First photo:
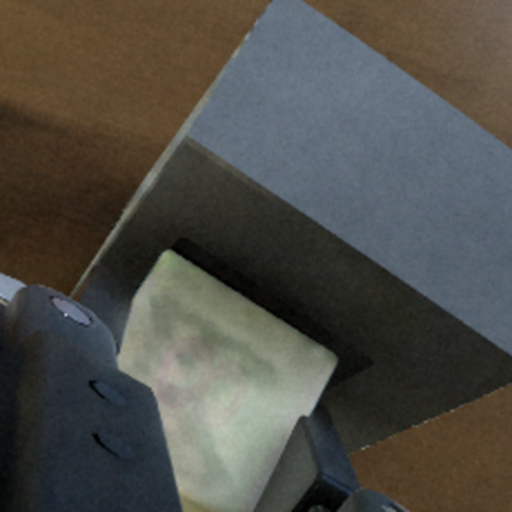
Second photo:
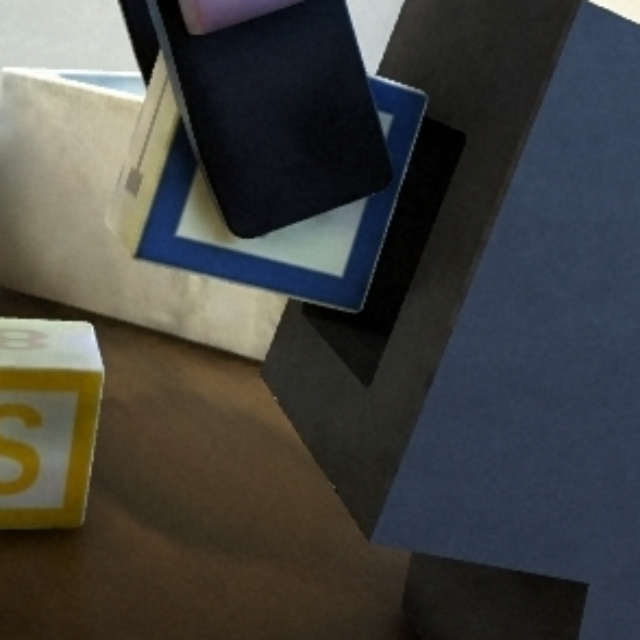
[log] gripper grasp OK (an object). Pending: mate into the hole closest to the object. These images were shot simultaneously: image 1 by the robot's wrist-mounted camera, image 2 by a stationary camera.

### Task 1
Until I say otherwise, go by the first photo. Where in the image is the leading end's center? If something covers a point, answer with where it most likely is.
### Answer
(225, 334)
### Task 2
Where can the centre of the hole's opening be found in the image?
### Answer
(235, 336)
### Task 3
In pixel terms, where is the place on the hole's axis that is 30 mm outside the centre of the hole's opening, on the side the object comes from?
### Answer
(150, 494)
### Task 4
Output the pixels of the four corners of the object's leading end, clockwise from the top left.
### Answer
(167, 244), (343, 356), (272, 408), (124, 315)
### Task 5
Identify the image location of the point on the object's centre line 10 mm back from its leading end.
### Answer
(194, 386)
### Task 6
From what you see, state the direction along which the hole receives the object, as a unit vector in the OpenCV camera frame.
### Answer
[0.45, -0.72, 0.52]
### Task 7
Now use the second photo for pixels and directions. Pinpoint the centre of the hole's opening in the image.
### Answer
(376, 231)
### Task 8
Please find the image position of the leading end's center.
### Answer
(363, 191)
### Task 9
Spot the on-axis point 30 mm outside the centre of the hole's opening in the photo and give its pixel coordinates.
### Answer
(168, 164)
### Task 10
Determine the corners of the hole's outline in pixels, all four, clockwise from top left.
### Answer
(383, 96), (468, 134), (368, 391), (300, 311)
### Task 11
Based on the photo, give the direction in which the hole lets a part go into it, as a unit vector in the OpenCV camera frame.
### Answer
[0.82, 0.31, 0.48]
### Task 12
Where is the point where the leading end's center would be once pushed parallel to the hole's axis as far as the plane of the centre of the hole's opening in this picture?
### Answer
(382, 197)
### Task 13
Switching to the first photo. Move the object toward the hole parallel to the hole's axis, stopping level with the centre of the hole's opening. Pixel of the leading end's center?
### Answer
(233, 319)
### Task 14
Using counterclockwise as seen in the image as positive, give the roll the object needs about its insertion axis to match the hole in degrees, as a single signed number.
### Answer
-5
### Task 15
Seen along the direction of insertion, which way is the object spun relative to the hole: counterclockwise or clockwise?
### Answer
It's spun counterclockwise.
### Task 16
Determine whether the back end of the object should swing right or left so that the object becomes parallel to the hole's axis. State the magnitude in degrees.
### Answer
2 degrees right
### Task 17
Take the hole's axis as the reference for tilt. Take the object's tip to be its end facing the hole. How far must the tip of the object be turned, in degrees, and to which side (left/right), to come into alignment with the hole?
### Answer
2 degrees, left
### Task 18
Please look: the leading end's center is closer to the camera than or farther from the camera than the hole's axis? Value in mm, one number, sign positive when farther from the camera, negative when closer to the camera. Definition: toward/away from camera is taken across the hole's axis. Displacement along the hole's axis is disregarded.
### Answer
-5
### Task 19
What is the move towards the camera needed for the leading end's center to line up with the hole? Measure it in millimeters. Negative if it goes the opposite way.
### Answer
-5
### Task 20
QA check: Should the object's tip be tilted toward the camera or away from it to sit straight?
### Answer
The tip should be tilted 2° away from the camera.
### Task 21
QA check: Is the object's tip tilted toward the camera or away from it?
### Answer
The tip is tilted 2° toward the camera.
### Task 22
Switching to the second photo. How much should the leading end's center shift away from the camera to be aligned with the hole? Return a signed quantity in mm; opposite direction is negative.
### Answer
-2
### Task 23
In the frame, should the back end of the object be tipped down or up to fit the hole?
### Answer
up
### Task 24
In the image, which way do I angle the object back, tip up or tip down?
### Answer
Tip down
